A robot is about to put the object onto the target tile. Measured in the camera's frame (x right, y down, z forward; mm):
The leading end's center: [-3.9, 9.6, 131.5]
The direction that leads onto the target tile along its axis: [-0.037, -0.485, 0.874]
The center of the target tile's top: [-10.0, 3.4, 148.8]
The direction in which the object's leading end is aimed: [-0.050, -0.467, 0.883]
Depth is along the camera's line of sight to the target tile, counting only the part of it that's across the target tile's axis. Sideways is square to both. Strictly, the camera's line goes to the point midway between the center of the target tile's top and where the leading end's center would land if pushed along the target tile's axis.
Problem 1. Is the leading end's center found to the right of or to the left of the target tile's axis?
right
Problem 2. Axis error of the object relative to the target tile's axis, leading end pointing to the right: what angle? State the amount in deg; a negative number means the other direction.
-1
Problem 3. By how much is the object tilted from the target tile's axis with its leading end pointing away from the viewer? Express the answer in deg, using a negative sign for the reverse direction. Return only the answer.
+1
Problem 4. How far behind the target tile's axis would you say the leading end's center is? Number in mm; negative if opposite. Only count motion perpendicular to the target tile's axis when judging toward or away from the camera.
-3
